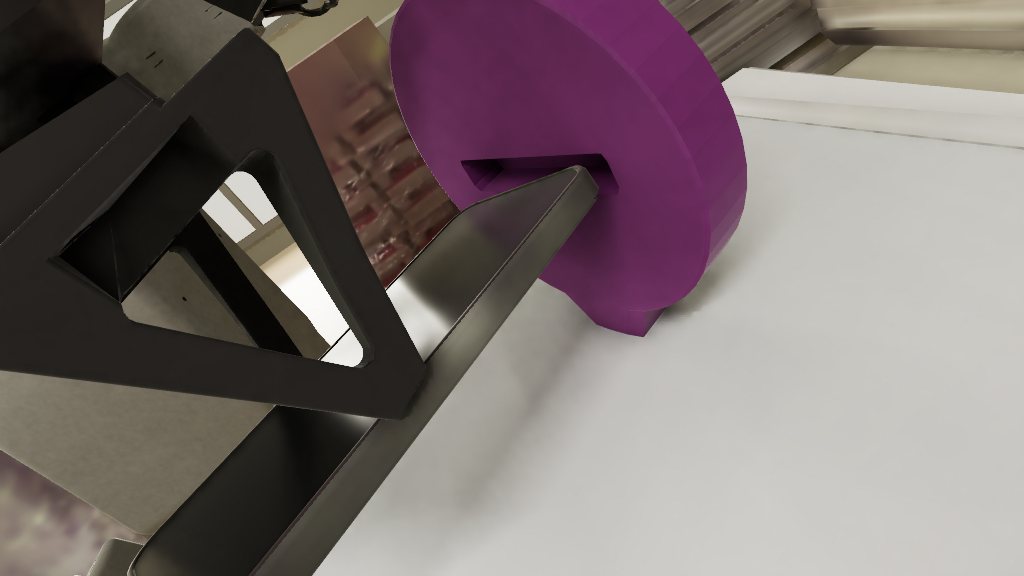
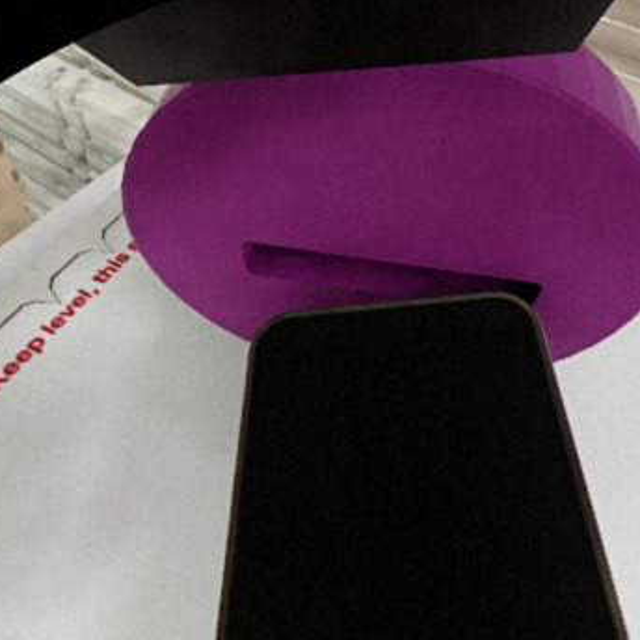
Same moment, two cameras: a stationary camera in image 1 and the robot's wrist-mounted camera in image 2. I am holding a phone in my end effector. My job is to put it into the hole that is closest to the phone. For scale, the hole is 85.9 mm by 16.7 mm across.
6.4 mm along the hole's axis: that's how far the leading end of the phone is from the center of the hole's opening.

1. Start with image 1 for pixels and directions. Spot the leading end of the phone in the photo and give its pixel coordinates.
(527, 195)
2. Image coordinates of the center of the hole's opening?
(529, 175)
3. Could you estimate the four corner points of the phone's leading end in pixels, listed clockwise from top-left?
(470, 203), (582, 160), (598, 185), (485, 221)
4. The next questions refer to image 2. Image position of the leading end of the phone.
(393, 306)
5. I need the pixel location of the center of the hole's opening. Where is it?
(391, 279)
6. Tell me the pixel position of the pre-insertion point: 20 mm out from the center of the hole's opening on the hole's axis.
(384, 341)
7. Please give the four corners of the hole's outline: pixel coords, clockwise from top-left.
(240, 240), (545, 284), (527, 313), (247, 274)
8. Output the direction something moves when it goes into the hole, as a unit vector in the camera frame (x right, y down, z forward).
[0.09, -0.78, 0.62]
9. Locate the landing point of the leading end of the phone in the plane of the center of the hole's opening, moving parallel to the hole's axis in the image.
(395, 288)
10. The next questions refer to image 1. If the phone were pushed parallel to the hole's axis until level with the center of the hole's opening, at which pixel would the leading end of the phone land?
(537, 184)
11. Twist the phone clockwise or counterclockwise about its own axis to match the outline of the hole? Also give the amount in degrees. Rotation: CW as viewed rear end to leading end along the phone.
clockwise, 10°
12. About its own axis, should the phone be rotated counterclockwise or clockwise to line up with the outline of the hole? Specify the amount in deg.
clockwise, 10°
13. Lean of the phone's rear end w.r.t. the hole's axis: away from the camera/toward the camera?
toward
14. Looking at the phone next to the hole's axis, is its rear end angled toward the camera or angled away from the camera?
toward
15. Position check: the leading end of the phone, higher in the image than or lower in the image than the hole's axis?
lower
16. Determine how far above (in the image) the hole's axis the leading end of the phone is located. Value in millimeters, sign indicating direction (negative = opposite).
-4.8
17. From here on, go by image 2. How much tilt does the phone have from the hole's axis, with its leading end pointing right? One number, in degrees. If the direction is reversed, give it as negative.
-10
